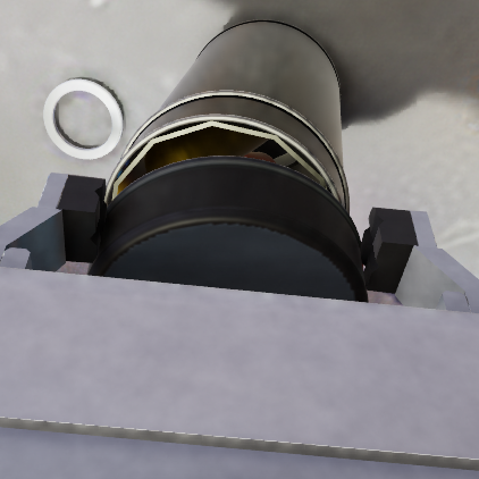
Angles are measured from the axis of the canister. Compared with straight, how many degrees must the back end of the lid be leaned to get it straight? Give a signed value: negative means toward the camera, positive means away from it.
-13°

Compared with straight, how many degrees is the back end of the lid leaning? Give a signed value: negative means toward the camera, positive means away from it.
+13°

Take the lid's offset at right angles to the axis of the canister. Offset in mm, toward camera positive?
-3.2 mm

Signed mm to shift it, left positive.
4.5 mm

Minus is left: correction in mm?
-4.5 mm

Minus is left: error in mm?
4.5 mm

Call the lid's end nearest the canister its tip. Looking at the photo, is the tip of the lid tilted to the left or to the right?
To the left.

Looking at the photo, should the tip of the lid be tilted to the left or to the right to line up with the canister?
To the right.
